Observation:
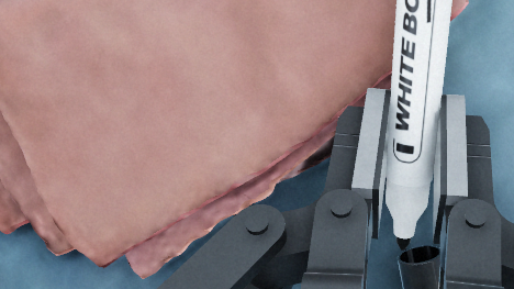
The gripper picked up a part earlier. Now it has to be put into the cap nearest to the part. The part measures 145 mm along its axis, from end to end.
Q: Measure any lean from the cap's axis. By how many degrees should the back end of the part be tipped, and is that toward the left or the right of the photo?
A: 13°, toward the left.
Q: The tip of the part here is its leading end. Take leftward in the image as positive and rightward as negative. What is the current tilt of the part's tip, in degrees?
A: 13°
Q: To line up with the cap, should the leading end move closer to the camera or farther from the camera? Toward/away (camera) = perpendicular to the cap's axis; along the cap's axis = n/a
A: Farther
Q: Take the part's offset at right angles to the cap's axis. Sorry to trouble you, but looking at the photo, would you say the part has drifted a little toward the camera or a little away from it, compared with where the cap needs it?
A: toward
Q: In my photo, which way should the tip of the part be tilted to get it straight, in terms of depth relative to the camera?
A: Toward the camera
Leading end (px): [402, 248]
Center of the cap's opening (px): [419, 254]
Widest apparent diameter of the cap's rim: 41 px
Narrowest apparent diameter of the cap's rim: 15 px
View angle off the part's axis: 56°
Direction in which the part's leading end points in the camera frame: [-0.08, 0.88, 0.47]
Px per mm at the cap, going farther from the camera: 1.2
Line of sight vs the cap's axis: 68°
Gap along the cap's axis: 3.5 mm
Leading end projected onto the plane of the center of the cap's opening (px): [404, 259]
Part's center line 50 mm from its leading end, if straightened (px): [373, 92]
